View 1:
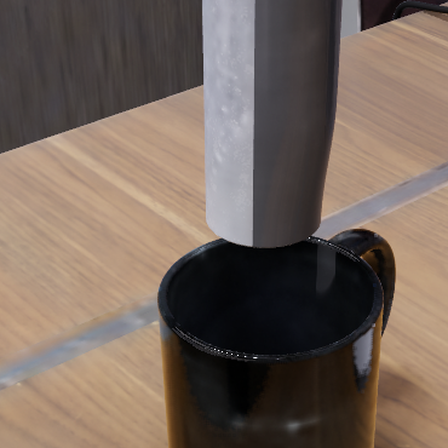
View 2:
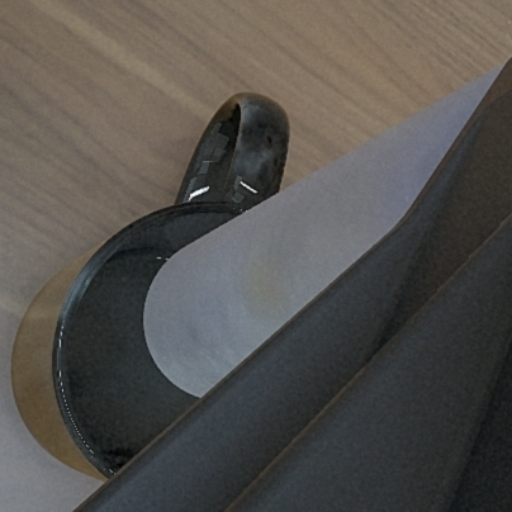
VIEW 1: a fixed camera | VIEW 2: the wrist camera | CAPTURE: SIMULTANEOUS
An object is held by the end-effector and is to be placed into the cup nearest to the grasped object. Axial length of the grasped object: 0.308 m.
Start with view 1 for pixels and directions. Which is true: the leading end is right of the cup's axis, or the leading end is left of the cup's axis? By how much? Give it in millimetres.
2.8 mm left

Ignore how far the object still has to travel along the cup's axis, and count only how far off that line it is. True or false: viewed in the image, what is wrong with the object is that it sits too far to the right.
False

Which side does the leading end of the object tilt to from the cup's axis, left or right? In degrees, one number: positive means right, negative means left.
-1

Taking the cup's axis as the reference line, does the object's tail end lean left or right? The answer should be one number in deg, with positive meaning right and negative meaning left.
1

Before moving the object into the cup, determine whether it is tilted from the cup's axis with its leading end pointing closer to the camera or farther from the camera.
Closer

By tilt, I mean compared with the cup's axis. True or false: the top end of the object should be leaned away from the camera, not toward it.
False

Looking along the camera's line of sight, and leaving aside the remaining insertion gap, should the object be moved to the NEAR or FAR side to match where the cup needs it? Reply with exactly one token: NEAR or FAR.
NEAR

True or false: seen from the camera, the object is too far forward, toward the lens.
False
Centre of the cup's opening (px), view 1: (270, 289)
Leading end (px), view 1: (263, 220)
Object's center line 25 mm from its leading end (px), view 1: (264, 163)
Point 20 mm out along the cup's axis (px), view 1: (270, 247)
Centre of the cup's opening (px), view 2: (217, 347)
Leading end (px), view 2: (227, 316)
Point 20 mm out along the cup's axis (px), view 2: (238, 344)
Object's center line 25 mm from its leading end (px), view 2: (258, 307)
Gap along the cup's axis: 27.3 mm
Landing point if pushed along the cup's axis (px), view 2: (199, 322)
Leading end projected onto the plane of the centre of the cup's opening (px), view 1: (264, 277)
